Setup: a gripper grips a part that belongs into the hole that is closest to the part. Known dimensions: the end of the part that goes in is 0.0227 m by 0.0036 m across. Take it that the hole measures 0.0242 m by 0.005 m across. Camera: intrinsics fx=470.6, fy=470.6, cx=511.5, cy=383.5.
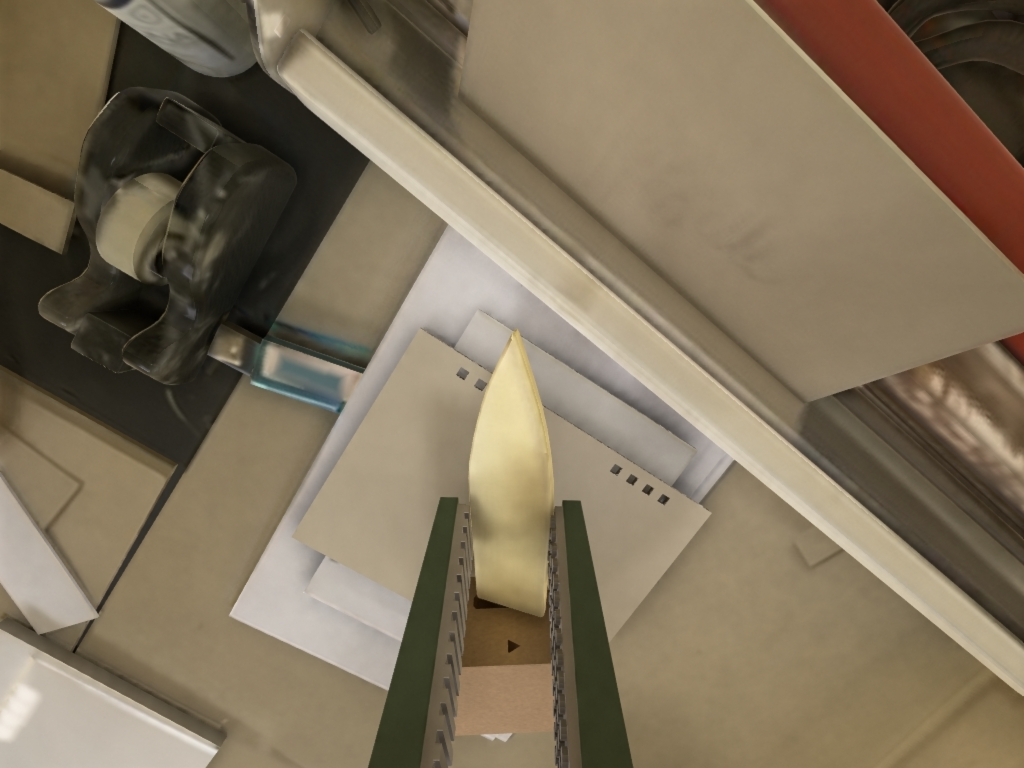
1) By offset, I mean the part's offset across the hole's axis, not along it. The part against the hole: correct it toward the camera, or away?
away

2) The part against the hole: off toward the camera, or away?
toward the camera

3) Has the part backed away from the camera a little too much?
No

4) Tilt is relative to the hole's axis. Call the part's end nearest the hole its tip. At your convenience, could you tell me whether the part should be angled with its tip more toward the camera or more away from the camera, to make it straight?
Toward

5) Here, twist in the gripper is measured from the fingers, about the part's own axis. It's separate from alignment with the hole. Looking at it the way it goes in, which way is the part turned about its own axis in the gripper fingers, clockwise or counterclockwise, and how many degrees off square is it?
16° clockwise

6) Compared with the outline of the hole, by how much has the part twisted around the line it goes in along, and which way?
Clockwise, 20°.

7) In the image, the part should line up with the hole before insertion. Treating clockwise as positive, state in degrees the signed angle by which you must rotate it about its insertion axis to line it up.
-20°

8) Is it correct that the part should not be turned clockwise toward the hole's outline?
Yes
